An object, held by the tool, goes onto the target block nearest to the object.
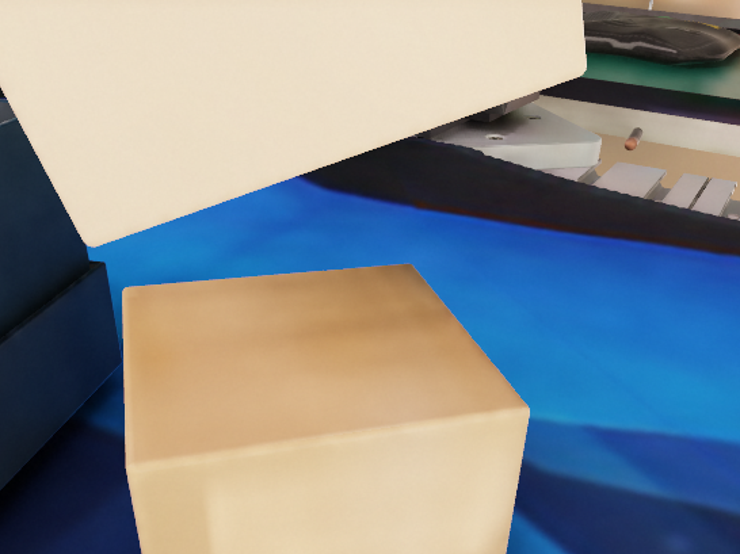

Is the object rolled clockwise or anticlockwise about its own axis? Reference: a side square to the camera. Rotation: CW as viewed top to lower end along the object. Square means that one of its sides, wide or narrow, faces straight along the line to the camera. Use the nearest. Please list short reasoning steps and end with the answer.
Across its lower end, its midline runs from [94, 171] to [487, 37]
Square to the camera, that would run from [96, 163] to [495, 41]
So it's rolled about 7° anticlockwise
So: anticlockwise

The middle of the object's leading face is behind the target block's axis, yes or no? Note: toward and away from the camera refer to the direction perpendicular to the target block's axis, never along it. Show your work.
Lower end at [296, 102], target block at [303, 339]
Gap along the axis ≈ 40.2 mm
Pushed straight on, it lands at [302, 349]
Its miss has a component of 10.2 px toward the viewer
Scale that way ≈ 2.82 px/mm
Offset = 10.2 / 2.82 = 3.6 mm
So: no

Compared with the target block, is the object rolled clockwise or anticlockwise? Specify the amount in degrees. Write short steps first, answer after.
Across its lower end, its midline runs from [94, 171] to [487, 37]
Matched to the target block, that would run from [94, 171] to [486, 37]
So it's rolled about 0°
So: 0°

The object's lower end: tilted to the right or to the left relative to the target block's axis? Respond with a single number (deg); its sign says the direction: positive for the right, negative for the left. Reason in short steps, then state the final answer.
Lower end at [296, 102]
10 mm back along its center line: [273, 27]
If it were straight, that would be at [294, 24]
The difference has a component of 21.2 px to the left
At about 7.52 px/mm, that's 21.2 / 7.52 = 2.8 mm
Its top leans asin(2.8 / 10) = 16° that way, so its lower end points to the right
So: 16

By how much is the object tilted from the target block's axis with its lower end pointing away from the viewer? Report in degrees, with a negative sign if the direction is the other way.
3
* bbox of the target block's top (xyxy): [120, 260, 535, 468]
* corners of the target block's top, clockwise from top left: [120, 285], [412, 260], [535, 408], [123, 468]
